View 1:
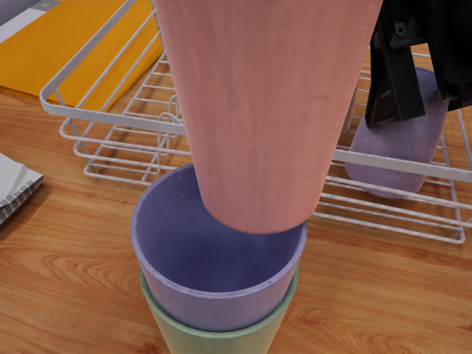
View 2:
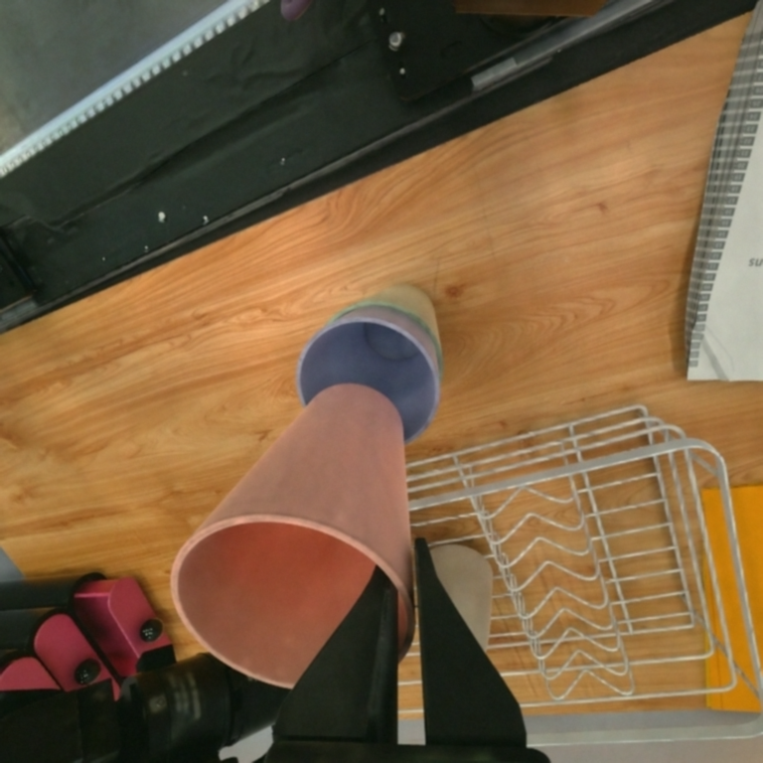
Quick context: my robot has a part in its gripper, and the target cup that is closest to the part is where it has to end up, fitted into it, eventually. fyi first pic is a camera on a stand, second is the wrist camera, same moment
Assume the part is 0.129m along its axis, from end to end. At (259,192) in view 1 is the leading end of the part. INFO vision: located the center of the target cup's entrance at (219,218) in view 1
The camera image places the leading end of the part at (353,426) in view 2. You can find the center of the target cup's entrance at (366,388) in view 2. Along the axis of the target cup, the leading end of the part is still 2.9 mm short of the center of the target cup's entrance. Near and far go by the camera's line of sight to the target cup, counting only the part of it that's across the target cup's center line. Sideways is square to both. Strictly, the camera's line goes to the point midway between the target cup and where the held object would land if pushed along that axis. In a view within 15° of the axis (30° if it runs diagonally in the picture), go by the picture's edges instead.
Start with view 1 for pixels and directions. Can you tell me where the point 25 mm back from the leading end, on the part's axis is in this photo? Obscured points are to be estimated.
(261,154)

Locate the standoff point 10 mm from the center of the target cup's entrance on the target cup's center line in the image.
(219,205)

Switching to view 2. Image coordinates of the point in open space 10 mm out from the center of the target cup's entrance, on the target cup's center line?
(362,395)

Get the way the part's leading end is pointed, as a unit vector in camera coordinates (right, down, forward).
[0.11, -0.42, 0.90]

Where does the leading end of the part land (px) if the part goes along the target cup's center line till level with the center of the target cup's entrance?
(354,424)

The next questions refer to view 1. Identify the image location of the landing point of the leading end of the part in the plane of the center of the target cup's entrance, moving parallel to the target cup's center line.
(259,196)

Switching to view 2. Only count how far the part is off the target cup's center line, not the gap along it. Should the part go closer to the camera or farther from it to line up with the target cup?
Closer

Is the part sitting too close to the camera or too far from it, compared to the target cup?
Too far

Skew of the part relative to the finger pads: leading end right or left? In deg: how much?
3° right
